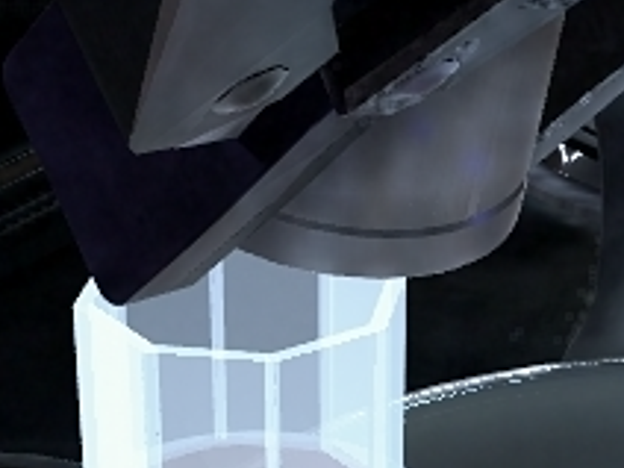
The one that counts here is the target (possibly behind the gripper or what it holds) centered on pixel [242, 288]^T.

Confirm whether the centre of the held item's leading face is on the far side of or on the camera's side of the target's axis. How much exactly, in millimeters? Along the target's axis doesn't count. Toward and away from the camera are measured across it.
far side, 9 mm
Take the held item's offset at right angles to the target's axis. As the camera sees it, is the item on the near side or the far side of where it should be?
the far side
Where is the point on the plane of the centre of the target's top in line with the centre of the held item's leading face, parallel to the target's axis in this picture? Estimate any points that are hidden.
(330, 240)
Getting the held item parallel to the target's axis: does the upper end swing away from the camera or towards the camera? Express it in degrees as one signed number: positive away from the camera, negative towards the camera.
10
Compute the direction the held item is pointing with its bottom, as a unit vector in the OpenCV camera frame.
[-0.20, 0.71, 0.68]
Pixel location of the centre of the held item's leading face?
(330, 171)
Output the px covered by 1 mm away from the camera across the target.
5.3
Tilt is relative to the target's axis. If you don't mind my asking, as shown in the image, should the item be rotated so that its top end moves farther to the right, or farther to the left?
Its top end should move 10° farther to the left.
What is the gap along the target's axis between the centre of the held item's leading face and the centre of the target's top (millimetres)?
6 mm
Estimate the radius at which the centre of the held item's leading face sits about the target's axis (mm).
12 mm
